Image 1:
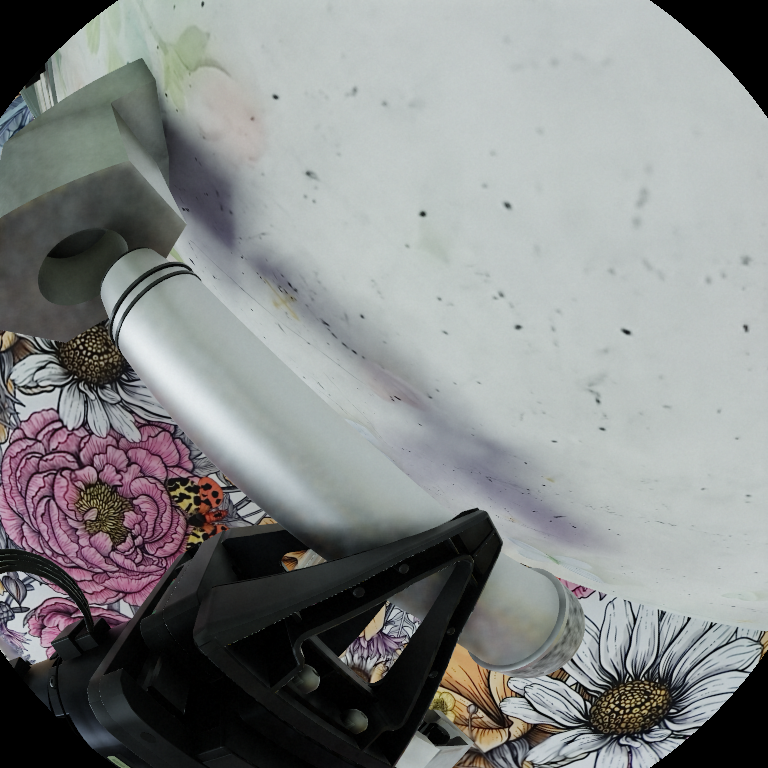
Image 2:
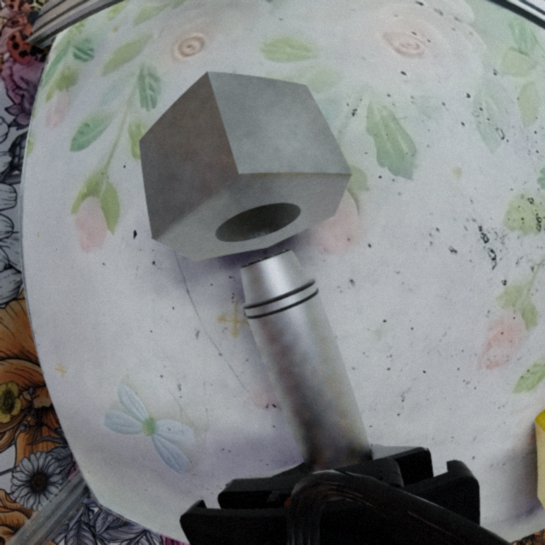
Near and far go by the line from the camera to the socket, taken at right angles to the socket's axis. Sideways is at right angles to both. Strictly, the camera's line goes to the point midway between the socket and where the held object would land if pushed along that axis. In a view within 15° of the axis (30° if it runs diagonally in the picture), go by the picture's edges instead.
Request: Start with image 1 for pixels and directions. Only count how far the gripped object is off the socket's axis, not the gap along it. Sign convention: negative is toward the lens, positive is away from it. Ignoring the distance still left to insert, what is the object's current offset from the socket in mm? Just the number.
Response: 2

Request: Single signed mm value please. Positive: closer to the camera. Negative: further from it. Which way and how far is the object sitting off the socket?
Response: -2

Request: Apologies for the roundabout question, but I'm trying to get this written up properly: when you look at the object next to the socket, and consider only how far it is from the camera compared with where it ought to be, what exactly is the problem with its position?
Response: It's too far from the camera

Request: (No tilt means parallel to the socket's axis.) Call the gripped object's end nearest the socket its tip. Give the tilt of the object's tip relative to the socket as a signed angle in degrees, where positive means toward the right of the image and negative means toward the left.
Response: -12°

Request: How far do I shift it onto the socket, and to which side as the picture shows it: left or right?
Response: 15 mm to the left

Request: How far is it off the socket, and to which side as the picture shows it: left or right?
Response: 15 mm to the right
